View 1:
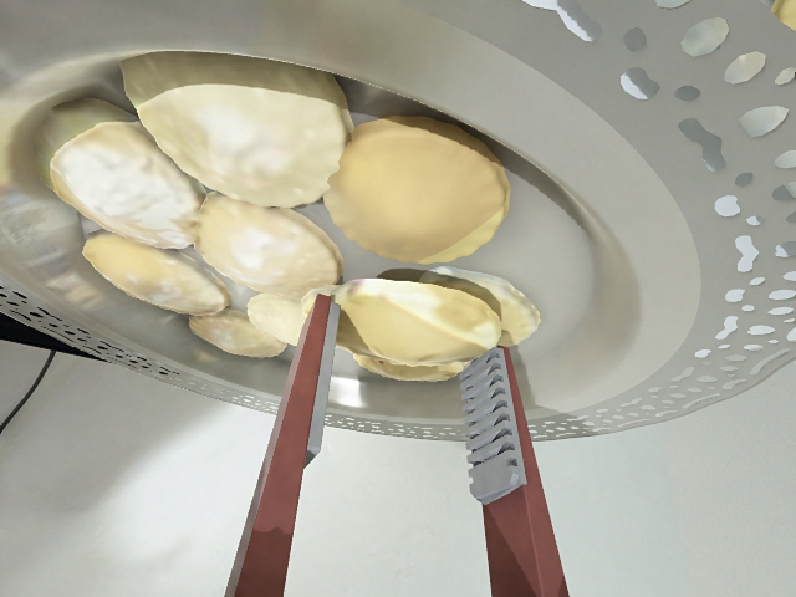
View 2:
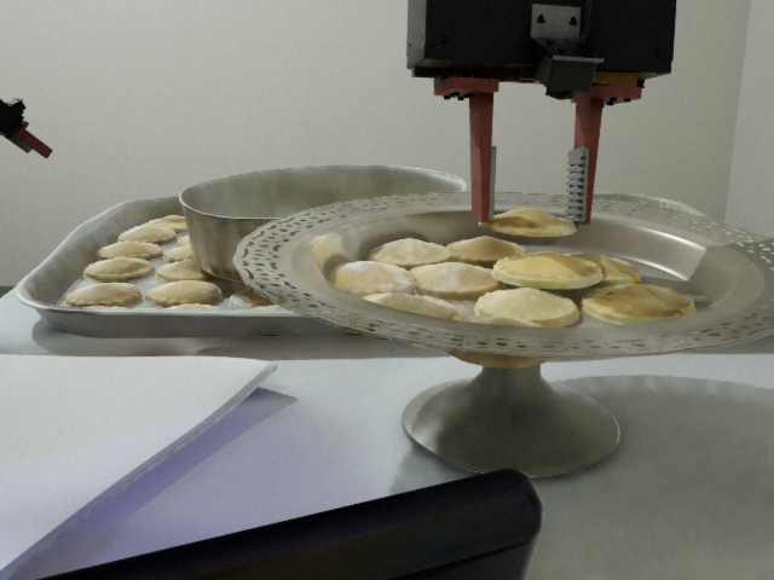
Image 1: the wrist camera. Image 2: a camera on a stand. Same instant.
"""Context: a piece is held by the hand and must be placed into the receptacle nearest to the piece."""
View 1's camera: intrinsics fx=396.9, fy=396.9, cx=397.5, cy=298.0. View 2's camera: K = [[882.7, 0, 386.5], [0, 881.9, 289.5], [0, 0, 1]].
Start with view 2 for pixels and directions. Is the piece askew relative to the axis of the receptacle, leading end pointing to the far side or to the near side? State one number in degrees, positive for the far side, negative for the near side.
-4
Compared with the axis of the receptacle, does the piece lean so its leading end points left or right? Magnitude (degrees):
Left, 2 degrees
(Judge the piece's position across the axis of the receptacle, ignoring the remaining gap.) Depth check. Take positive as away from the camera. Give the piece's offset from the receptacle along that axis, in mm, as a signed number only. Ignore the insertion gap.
+45.7
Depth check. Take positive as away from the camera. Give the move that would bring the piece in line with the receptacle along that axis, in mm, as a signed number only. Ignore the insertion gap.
-45.7
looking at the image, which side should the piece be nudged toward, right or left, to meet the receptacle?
left
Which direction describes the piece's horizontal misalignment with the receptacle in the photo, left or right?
Right
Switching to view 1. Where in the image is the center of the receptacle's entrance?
(324, 338)
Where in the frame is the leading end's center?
(413, 325)
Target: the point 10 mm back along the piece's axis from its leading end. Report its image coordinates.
(411, 354)
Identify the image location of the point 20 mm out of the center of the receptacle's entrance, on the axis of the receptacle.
(310, 387)
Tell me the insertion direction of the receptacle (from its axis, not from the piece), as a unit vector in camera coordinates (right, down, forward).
[0.16, -0.85, 0.51]
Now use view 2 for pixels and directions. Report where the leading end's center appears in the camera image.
(528, 227)
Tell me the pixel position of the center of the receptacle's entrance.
(520, 256)
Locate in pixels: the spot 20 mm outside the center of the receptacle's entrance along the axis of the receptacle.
(521, 219)
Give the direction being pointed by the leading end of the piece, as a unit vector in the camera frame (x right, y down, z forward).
[-0.05, 0.97, 0.25]
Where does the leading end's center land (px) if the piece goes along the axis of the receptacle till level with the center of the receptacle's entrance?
(528, 235)
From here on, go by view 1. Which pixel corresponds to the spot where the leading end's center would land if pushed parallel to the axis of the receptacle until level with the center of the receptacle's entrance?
(415, 313)
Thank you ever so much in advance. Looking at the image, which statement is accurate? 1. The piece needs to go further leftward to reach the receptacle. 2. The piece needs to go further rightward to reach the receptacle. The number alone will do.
1
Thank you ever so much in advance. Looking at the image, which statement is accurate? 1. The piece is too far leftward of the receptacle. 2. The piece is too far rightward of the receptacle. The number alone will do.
2
